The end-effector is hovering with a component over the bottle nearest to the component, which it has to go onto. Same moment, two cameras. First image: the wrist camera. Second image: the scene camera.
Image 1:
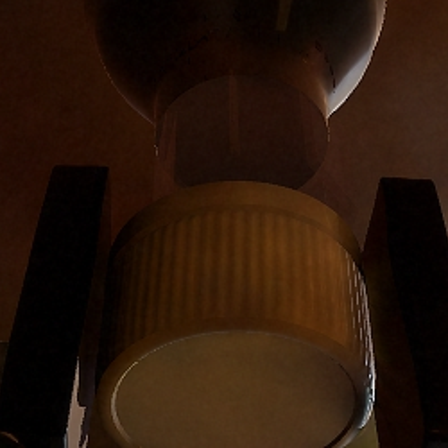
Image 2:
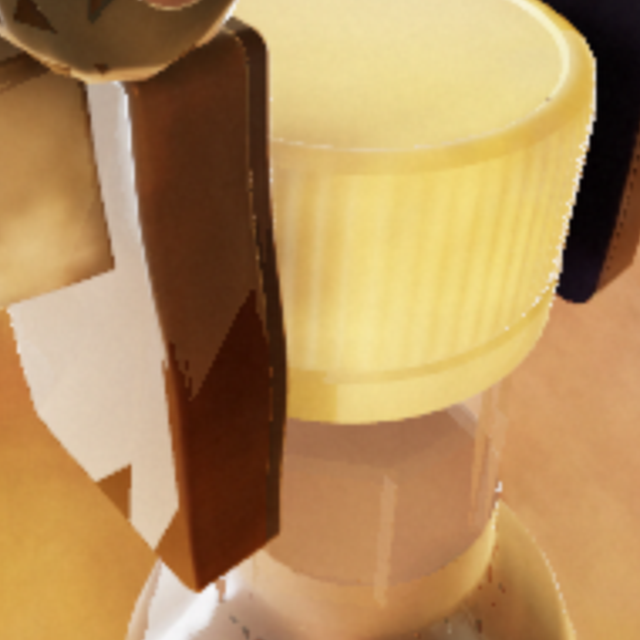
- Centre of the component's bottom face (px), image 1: [235, 272]
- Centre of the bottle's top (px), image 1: [252, 227]
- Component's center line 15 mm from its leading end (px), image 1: [236, 373]
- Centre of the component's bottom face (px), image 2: [343, 267]
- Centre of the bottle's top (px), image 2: [350, 343]
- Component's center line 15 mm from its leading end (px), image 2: [347, 102]
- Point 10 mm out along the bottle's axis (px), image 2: [353, 248]
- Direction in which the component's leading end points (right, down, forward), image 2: [-0.02, 0.77, 0.63]
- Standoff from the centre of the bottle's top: 5 mm
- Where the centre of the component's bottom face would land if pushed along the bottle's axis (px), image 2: [342, 310]
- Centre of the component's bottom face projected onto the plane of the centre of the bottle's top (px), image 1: [234, 244]

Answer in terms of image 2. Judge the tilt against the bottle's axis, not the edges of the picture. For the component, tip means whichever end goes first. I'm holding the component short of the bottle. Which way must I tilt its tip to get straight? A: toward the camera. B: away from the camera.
B

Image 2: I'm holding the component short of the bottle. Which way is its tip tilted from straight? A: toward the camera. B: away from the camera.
A

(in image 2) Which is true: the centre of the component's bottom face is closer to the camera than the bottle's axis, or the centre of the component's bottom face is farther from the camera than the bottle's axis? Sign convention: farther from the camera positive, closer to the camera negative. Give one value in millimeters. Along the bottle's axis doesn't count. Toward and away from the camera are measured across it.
4

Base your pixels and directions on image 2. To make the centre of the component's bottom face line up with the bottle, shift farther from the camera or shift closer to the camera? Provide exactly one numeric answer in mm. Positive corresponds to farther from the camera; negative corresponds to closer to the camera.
-4
